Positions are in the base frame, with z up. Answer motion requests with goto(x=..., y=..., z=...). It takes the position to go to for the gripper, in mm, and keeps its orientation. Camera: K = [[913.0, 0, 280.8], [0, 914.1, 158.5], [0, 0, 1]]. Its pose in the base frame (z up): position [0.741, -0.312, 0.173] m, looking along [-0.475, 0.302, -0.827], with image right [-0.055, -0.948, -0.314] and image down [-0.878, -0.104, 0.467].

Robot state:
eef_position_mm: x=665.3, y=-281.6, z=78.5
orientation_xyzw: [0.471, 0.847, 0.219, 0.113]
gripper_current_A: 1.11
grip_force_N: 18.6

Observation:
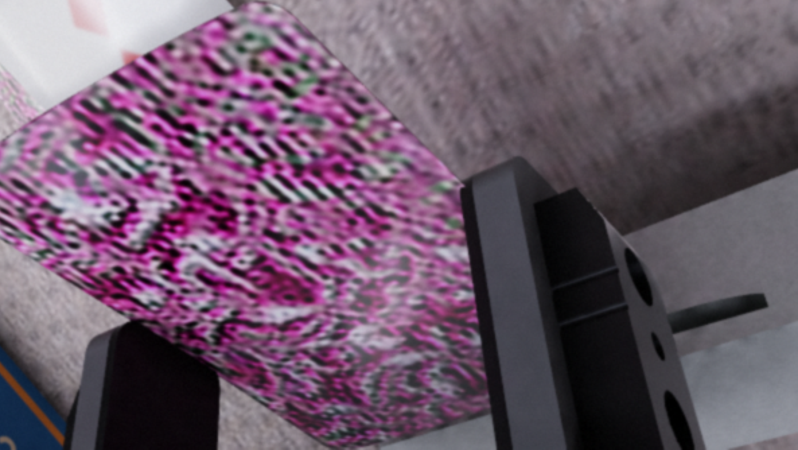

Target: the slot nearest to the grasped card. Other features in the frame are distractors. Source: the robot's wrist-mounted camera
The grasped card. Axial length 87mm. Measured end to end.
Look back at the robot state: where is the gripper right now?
x=665.3, y=-281.6, z=78.5
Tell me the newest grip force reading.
18.6 N
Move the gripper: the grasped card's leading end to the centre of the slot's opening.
goto(x=670.7, y=-296.5, z=65.7)
